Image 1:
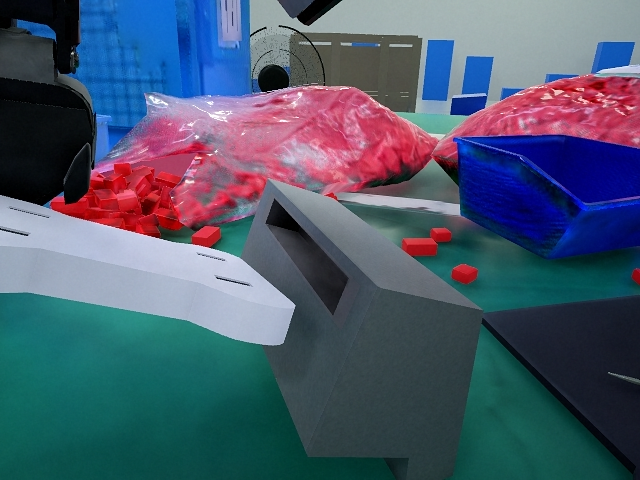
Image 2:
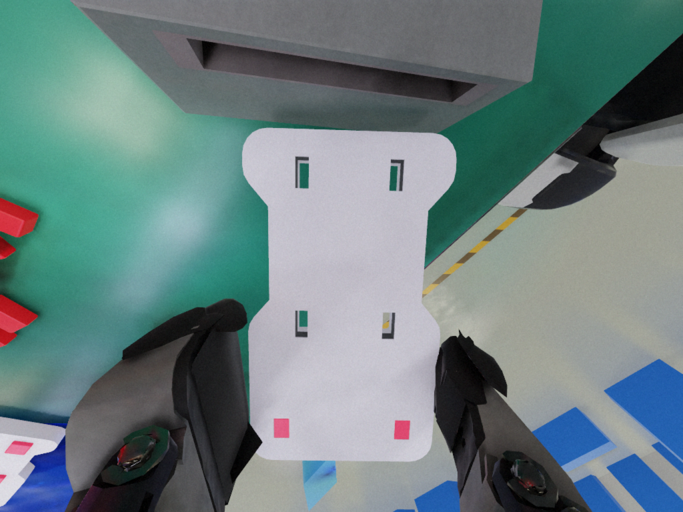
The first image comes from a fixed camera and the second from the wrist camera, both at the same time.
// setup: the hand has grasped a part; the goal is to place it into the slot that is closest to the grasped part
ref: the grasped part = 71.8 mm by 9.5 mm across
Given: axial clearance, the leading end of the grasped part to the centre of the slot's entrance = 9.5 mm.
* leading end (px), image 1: (258,291)
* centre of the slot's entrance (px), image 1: (297,244)
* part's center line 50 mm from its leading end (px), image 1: (87,253)
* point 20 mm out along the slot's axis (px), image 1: (240,230)
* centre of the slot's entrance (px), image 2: (345,76)
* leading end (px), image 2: (350,135)
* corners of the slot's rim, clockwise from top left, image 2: (186,38), (477,84), (451,102), (203,68)
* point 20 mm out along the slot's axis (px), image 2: (344,154)
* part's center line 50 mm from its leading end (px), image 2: (346,276)
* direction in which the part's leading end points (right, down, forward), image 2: [0.03, -0.99, -0.13]
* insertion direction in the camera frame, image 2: [0.02, -0.99, -0.16]
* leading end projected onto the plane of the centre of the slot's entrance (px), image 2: (350,106)
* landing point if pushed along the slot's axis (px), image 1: (285,296)
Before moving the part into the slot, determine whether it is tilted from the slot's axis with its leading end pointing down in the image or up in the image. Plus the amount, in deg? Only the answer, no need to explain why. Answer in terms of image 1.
down, 2 degrees
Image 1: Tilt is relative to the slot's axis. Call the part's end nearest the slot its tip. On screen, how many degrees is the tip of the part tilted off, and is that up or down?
2°, down
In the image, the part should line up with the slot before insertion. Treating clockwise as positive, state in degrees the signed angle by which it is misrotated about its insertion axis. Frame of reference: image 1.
-12°
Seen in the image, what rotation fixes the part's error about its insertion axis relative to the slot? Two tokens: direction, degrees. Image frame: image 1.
clockwise 12
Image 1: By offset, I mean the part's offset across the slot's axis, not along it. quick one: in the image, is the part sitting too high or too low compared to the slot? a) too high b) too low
b
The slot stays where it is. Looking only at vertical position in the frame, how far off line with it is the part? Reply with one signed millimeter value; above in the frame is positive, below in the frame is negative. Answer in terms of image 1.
-17.5 mm
